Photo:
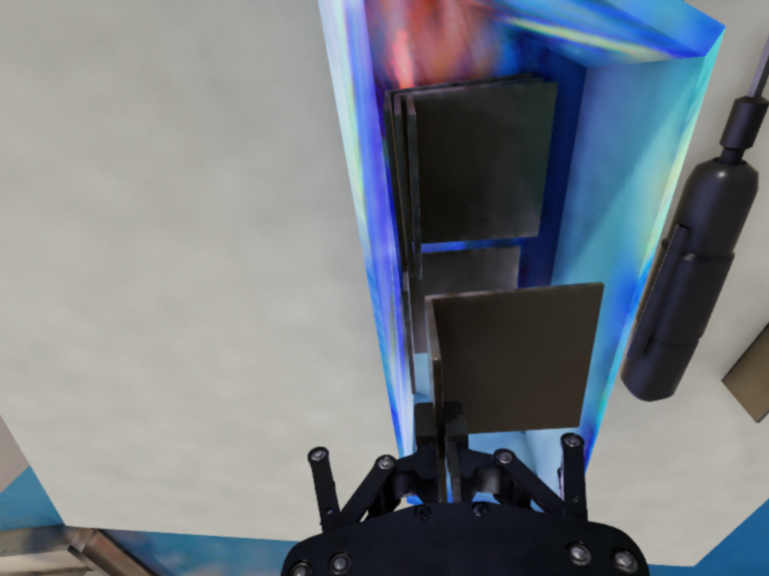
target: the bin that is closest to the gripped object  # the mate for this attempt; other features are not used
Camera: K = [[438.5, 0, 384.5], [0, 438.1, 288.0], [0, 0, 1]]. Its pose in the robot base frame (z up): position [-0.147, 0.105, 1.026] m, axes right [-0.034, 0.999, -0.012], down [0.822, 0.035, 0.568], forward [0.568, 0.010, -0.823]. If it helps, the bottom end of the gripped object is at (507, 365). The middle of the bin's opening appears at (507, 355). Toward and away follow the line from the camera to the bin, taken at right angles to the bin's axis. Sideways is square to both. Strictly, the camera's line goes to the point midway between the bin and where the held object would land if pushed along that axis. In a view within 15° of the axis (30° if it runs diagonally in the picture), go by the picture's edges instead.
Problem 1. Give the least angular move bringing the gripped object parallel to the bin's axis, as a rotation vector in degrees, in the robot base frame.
[0, 4, 0]

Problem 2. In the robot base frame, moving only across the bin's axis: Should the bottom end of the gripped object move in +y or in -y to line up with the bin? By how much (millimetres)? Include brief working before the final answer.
Move right ≈ 1.2 mm, along [-0.39, 0.92, 0.00]
Move away from the camera ≈ 6.4 mm, along [0.92, 0.39, 0.00]
y: 1.2 × 0.92 + 6.4 × 0.39 = 3.6 mm
So: +y, 3.6 mm

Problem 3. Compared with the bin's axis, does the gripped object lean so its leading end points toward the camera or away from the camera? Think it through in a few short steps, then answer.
If it were straight, the gripped object would be seen about 46° from end-on
It's seen about 43° from end-on
Its rear end leans 46 - 43 = 3° toward the camera, so its leading end points away from the camera
So: Away

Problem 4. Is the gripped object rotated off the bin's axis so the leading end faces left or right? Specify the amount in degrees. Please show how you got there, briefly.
Leading end at (507, 365)
30 mm back along its center line: (525, 416)
If it were straight, that would be at (524, 420)
The difference has a component of 2.3 px right
At about 2.67 px/mm, that's 2.3 / 2.67 = 0.9 mm
Its rear end leans asin(0.9 / 30) = 2° that way, so its leading end points left
So: Left, 2 degrees

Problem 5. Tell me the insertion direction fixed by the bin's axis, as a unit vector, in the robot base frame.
[0.00, 0.00, -1.00]

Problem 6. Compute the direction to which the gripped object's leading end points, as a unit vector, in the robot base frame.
[0.07, 0.00, -1.00]

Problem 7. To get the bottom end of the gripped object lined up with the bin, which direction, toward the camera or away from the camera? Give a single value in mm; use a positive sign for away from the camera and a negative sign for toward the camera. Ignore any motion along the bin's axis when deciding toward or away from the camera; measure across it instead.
6.4

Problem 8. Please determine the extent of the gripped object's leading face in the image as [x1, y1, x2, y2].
[423, 280, 602, 432]

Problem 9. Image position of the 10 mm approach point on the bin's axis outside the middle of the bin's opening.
(512, 370)

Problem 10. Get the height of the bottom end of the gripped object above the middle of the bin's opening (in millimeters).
12.2 mm

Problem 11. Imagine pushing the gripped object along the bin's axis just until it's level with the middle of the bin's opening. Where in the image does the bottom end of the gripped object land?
(502, 346)
